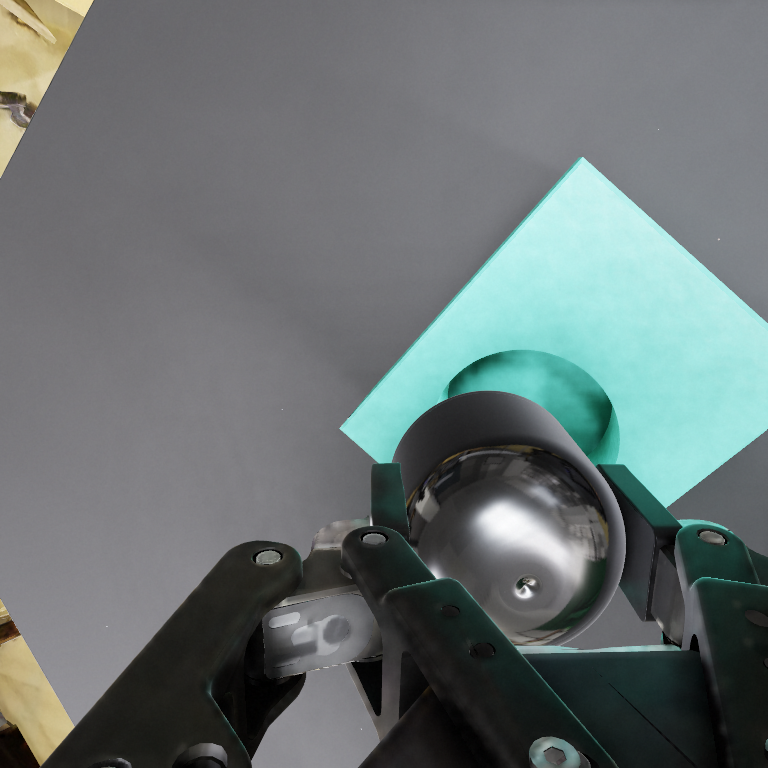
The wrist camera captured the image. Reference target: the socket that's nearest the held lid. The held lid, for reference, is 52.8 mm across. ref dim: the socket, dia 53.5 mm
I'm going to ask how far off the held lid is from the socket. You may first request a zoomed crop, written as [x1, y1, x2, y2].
[260, 230, 710, 680]
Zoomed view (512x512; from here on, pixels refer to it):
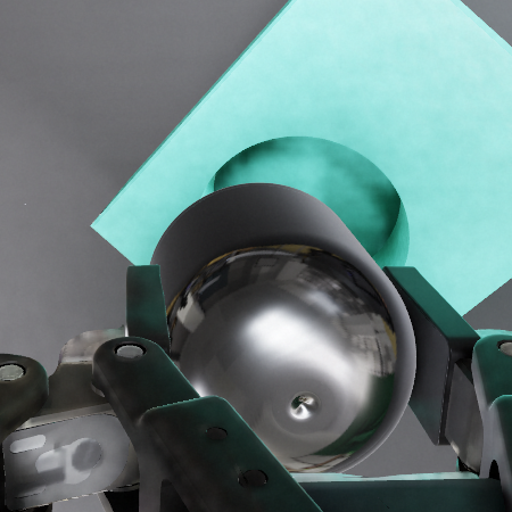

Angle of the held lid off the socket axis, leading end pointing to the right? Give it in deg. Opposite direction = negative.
-15

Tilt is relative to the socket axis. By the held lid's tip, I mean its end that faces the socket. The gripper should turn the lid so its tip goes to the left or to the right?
So the tip goes to the right.

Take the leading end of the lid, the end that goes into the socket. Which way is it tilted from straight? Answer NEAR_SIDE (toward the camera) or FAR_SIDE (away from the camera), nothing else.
FAR_SIDE

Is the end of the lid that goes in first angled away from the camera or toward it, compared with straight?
away

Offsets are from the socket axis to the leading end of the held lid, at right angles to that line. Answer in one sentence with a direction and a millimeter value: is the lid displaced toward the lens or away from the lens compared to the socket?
It is displaced 9.6 mm away from the lens.

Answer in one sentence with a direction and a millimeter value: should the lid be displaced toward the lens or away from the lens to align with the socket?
It should be displaced 9.6 mm toward the lens.
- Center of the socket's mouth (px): (298, 237)
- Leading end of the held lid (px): (254, 285)
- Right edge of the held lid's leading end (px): (358, 297)
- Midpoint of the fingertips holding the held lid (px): (263, 298)
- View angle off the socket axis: 23°
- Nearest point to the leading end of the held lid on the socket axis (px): (295, 257)
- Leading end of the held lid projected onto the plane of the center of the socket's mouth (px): (259, 263)
